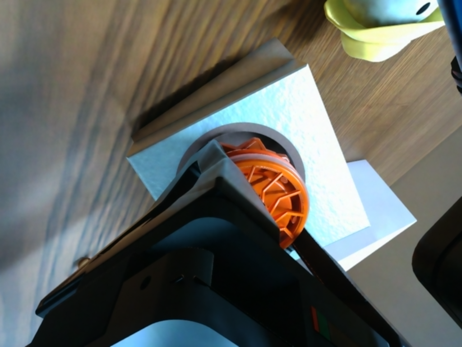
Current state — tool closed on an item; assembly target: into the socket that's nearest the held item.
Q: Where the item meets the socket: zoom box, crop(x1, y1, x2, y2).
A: crop(130, 60, 360, 290)
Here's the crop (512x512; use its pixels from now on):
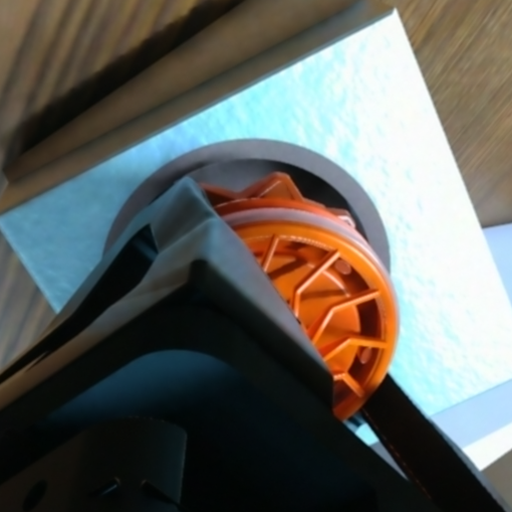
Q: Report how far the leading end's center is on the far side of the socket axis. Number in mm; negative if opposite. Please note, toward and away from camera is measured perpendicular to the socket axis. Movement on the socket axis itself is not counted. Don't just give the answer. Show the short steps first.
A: Leading end at [247, 283], socket at [247, 280]
Gap along the axis ≈ 7.2 mm
Pushed straight in, it lands at [244, 269]
Its miss has a component of 11.6 px nearer to the camera
Scale that way ≈ 4.12 px/mm
Offset = 11.6 / 4.12 = 2.8 mm
Answer: -2.8
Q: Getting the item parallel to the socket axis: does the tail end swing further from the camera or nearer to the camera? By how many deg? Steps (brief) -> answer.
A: Leading end at [247, 283]
10 mm back along its center line: [254, 307]
If it were straight, that would be at [253, 305]
The difference has a component of 3.4 px further from the camera
At about 4.45 px/mm, that's 3.4 / 4.45 = 0.8 mm
Its tail end leans asin(0.8 / 10) = 5° that way, so its leading end points nearer to the camera
Answer: 5° nearer
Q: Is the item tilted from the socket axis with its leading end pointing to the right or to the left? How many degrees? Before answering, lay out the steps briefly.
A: Leading end at [247, 283]
10 mm back along its center line: [254, 307]
If it were straight, that would be at [253, 305]
The difference has a component of 0.9 px to the right
At about 5.02 px/mm, that's 0.9 / 5.02 = 0.2 mm
Its tail end leans asin(0.2 / 10) = 1° that way, so its leading end points to the left
Answer: 1° left
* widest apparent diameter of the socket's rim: 253 px
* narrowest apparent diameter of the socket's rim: 228 px
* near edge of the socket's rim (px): [217, 162]
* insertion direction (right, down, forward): [-0.08, -0.39, 0.92]
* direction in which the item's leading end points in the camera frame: [-0.12, -0.45, 0.88]
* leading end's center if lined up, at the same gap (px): [250, 295]
